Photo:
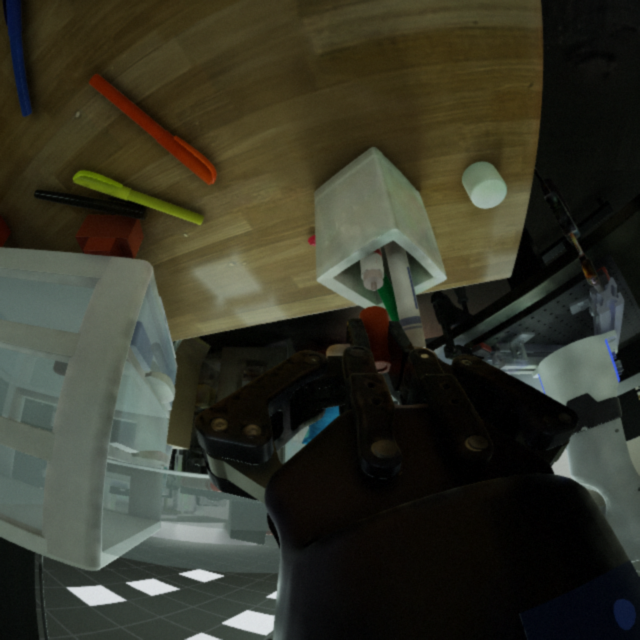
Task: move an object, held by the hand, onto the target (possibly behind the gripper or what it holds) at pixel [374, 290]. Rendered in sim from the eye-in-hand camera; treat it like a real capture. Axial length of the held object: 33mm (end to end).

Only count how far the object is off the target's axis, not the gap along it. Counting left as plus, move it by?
-2.1 mm

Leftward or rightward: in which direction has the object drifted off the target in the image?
Leftward

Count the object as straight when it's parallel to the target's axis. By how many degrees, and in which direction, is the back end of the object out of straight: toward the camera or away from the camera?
7.3°, toward the camera

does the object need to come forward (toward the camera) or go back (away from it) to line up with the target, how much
back, 3.6 mm

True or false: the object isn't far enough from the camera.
True
